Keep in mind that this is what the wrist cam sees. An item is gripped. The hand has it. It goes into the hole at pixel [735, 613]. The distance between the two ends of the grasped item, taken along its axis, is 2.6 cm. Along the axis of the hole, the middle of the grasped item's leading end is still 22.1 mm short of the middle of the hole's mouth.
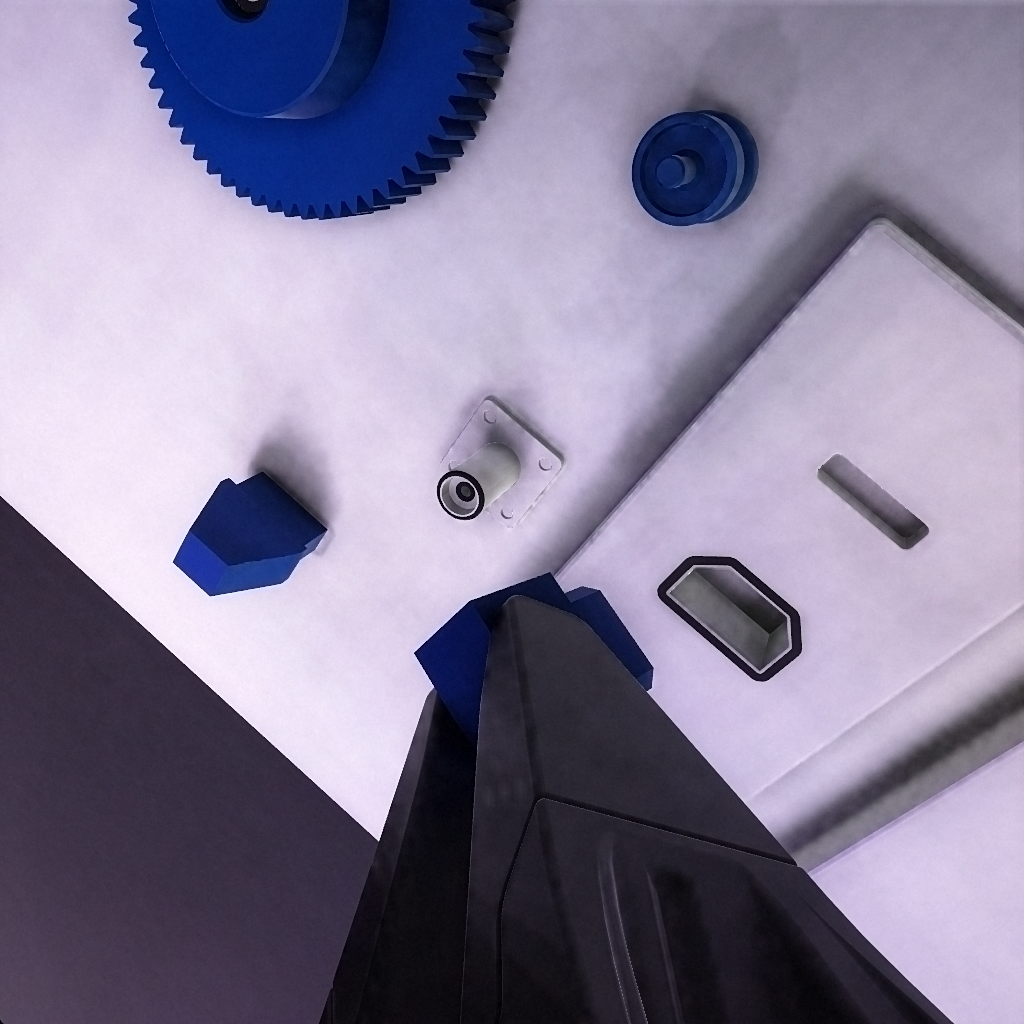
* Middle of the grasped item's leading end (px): (607, 643)
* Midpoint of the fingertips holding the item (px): (506, 660)
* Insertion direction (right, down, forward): [0.39, -0.37, 0.84]
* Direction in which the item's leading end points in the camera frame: [0.60, -0.15, 0.79]
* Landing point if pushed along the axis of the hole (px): (648, 574)
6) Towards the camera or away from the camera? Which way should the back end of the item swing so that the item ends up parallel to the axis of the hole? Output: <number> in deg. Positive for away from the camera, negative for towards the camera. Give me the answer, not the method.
6
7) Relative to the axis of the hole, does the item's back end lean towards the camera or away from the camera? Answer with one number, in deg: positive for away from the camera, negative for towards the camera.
-6
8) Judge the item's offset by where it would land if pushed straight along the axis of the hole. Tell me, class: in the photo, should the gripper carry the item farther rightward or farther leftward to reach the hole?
It should carry it farther rightward.
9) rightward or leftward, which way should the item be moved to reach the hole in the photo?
rightward
